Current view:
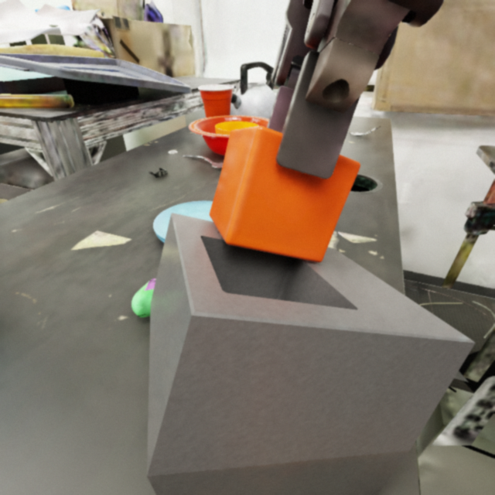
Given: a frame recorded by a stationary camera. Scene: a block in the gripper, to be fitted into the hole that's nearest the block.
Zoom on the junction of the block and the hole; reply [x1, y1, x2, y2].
[140, 110, 440, 410]
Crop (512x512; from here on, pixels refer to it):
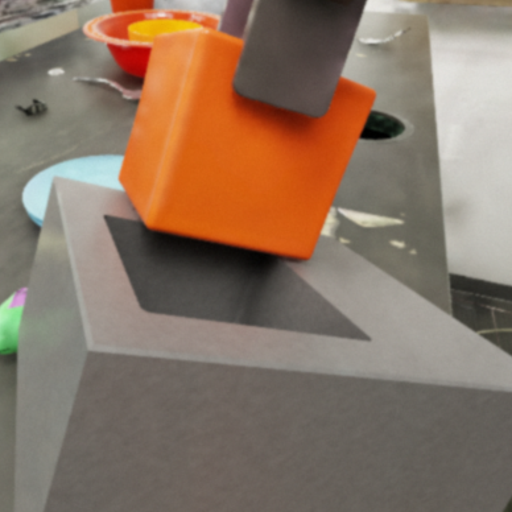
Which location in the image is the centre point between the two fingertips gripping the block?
[248, 108]
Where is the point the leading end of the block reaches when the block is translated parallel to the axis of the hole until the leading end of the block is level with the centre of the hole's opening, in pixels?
[203, 220]
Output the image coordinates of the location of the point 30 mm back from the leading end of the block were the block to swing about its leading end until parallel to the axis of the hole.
[237, 115]
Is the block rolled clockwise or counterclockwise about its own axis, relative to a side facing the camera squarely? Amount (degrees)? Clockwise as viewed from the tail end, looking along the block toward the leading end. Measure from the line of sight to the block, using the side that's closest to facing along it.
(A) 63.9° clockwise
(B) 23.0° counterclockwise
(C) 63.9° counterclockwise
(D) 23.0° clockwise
B
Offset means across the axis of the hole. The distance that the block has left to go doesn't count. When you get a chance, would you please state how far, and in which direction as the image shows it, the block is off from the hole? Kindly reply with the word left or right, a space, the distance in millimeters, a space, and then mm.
left 8 mm
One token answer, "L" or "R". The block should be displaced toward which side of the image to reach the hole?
R
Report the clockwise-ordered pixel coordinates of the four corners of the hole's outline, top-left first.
[100, 213], [266, 246], [375, 342], [142, 311]
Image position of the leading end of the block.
[204, 218]
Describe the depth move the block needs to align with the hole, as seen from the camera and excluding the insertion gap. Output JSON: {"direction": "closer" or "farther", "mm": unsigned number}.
{"direction": "closer", "mm": 38}
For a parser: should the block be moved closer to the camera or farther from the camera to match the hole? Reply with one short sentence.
It should be moved closer to the camera.
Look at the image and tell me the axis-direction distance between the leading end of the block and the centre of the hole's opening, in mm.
1 mm
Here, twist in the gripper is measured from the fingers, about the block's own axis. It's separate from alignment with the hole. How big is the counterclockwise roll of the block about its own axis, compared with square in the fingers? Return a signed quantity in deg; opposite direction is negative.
11.5
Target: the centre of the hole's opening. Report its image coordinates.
[221, 270]
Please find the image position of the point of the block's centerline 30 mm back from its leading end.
[237, 115]
